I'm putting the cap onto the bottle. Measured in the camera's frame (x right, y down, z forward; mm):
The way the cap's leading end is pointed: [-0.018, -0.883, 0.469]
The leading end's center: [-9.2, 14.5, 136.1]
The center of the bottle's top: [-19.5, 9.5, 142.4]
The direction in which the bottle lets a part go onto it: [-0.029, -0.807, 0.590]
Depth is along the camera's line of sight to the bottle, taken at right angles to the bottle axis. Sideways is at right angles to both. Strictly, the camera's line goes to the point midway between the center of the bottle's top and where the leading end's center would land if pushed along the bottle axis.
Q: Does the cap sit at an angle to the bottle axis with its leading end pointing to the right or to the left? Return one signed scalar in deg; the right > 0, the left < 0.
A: -0.3
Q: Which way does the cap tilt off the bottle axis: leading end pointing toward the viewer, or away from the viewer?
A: toward
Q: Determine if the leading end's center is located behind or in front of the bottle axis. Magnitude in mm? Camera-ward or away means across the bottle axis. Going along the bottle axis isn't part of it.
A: 3.1 mm in front
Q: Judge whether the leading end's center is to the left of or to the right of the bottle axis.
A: right
